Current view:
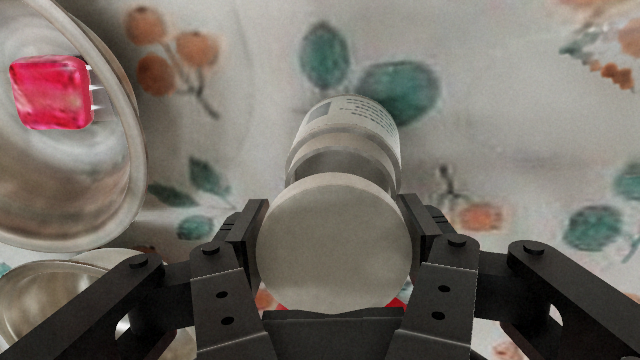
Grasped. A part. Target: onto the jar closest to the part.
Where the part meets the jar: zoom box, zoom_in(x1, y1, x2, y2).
zoom_in(180, 70, 460, 350)
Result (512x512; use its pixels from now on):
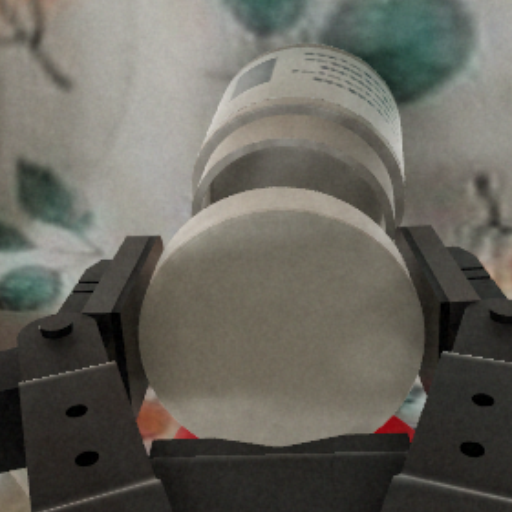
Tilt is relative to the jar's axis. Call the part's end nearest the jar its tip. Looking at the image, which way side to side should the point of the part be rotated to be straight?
Right
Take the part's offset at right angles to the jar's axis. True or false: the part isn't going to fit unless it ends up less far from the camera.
True
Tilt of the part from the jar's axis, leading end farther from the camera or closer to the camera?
Farther
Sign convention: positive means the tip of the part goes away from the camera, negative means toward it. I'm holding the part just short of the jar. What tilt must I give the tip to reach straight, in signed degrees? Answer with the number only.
-13
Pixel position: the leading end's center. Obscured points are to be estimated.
[280, 312]
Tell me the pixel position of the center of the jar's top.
[291, 229]
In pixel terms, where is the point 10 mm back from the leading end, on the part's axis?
[280, 338]
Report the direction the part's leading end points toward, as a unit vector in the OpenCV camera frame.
[0.03, -0.33, 0.94]
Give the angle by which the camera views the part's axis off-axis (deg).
28°
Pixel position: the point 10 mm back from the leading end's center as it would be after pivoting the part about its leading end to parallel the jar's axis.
[274, 348]
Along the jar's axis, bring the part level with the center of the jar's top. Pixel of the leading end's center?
[289, 254]
